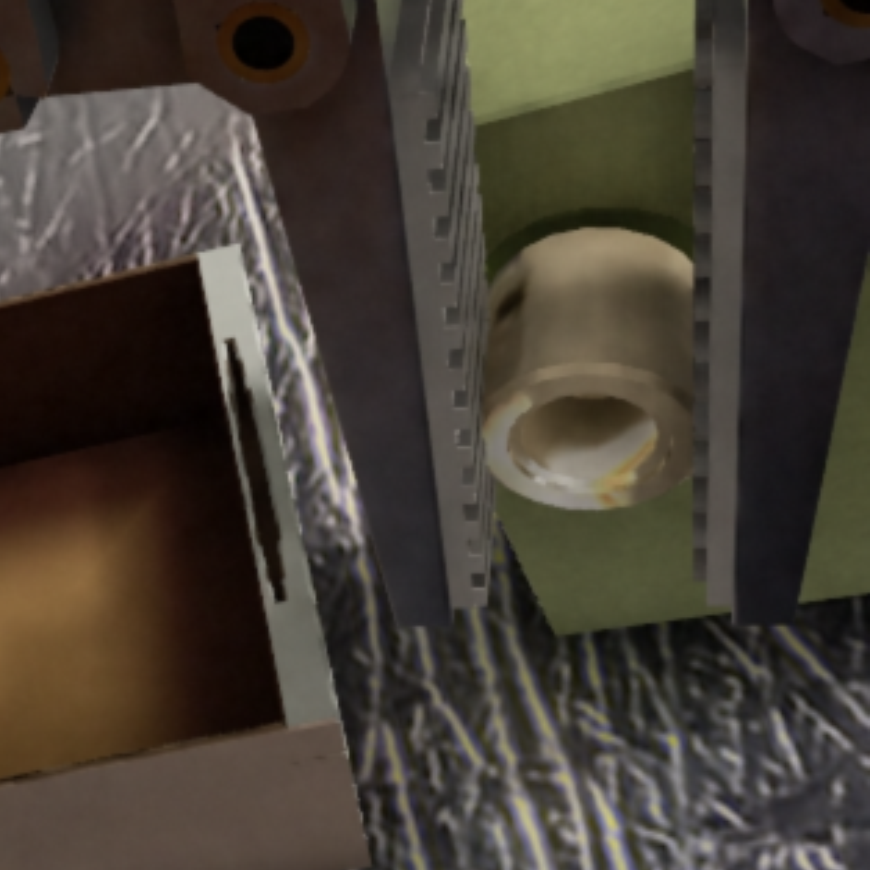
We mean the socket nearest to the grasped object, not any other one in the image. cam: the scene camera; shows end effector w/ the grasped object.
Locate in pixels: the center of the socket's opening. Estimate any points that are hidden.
(599, 301)
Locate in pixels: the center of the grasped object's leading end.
(596, 300)
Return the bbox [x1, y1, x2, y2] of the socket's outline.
[471, 206, 733, 386]
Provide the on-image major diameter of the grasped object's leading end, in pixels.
225
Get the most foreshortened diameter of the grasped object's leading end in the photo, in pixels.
150
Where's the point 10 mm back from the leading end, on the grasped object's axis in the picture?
(591, 386)
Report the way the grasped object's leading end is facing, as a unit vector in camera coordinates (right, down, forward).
[0.20, -0.82, 0.53]
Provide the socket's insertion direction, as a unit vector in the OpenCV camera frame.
[0.19, -0.81, 0.56]
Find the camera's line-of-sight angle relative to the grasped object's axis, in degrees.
46
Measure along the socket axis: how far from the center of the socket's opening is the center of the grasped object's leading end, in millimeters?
5.5 mm
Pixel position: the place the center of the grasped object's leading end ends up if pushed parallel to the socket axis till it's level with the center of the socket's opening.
(597, 256)
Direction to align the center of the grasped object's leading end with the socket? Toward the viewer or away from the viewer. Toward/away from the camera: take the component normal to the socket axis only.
away
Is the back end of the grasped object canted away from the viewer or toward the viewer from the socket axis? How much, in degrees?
1 deg away
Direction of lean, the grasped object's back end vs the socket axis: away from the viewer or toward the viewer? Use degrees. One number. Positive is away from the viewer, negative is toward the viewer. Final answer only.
1
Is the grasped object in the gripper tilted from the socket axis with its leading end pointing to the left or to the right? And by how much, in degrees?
1 deg right
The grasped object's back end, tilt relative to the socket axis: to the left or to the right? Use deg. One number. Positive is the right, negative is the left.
-1
